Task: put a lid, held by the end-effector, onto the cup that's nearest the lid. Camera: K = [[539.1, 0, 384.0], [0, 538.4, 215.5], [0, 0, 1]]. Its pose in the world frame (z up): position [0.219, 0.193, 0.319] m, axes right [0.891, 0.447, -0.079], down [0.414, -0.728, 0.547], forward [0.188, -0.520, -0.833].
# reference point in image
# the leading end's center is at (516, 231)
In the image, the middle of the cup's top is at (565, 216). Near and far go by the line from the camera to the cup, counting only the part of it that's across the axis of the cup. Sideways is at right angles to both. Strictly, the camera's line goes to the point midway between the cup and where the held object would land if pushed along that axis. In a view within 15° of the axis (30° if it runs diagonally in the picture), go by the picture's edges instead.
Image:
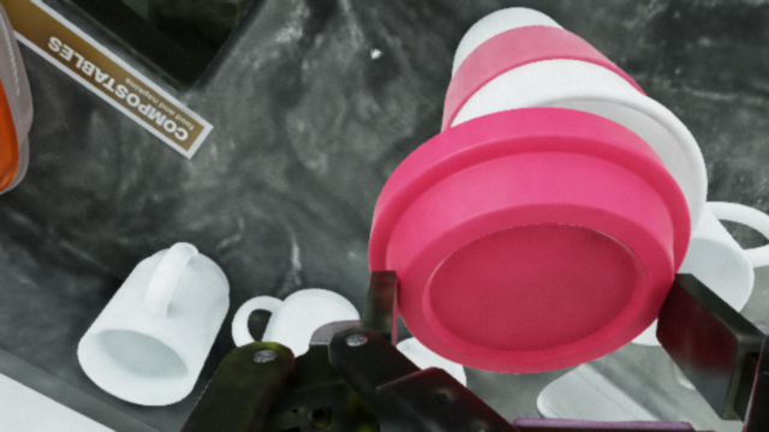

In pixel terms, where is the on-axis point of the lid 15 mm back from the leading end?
(523, 265)
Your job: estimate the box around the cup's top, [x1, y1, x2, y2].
[433, 90, 709, 313]
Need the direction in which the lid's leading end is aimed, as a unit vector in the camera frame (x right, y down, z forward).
[0.04, -0.68, 0.74]
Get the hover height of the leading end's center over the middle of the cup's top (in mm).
10.6
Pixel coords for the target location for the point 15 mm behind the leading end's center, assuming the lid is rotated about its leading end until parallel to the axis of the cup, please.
(523, 259)
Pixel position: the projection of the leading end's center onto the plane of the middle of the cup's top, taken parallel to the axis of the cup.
(512, 213)
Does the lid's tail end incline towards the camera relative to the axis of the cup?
No
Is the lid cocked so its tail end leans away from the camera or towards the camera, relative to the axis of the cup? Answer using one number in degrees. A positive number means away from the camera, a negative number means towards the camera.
9
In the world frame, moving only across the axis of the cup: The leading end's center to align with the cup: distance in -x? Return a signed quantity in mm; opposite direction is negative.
-15.9
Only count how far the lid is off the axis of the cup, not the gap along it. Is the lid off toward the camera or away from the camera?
toward the camera
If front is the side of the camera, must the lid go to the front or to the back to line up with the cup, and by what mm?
To the back, 6.8 mm.
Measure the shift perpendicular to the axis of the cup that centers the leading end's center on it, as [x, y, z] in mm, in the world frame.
[15.9, 7.9, 0.0]
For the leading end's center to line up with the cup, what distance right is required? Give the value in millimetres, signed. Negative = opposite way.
16.4
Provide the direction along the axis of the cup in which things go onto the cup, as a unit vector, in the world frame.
[0.00, 0.00, -1.00]
